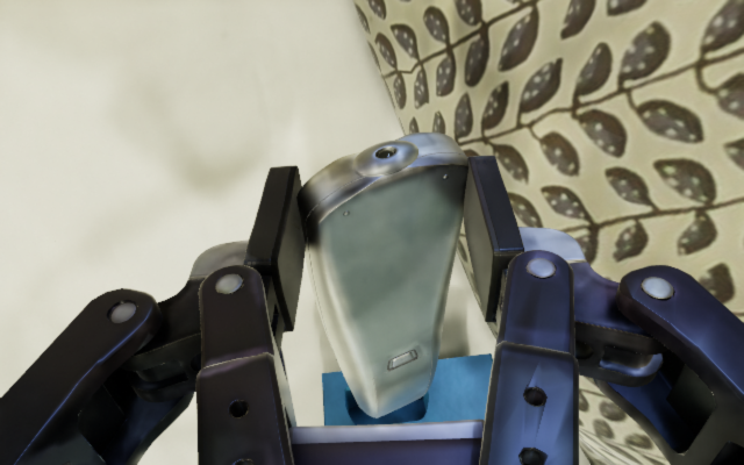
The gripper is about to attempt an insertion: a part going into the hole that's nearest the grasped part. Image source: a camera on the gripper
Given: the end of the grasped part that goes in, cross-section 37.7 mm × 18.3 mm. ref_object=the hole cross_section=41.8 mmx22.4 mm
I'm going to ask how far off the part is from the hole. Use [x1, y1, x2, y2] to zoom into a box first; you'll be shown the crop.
[200, 155, 510, 465]
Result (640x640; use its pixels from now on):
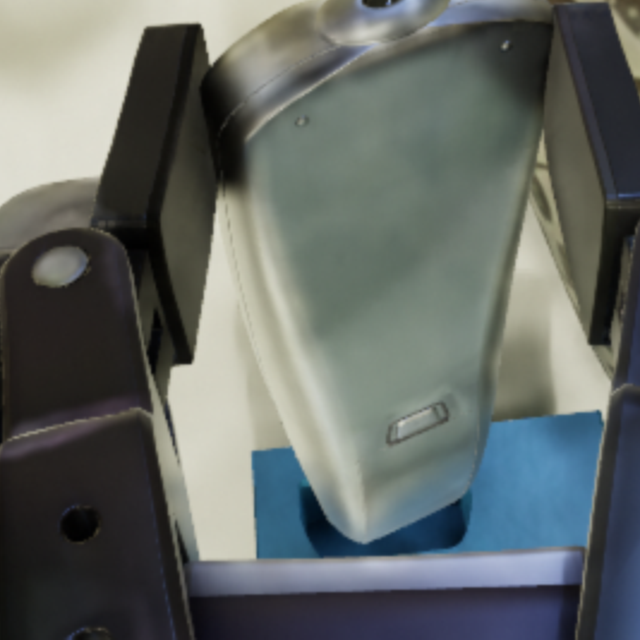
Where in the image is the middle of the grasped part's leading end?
[399, 506]
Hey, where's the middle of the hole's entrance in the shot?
[386, 509]
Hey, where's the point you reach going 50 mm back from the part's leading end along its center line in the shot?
[397, 422]
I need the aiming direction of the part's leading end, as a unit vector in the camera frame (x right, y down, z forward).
[0.04, 0.59, 0.81]
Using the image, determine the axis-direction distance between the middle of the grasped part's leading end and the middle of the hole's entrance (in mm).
3 mm
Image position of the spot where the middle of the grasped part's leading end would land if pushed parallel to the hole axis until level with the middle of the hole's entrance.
[399, 511]
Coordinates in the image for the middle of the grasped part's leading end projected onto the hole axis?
[386, 504]
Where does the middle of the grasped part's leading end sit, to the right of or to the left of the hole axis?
right
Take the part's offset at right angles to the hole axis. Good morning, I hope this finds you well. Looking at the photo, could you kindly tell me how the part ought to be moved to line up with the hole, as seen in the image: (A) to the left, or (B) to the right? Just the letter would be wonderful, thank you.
A
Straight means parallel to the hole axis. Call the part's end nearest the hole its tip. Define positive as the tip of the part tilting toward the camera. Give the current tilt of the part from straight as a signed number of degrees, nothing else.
-6
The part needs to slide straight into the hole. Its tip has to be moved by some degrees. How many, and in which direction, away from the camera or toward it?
6 degrees, toward the camera.
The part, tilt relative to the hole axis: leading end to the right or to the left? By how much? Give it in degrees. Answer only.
0 degrees
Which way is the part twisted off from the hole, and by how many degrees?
Counterclockwise, 17°
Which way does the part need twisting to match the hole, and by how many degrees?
Clockwise, 17°
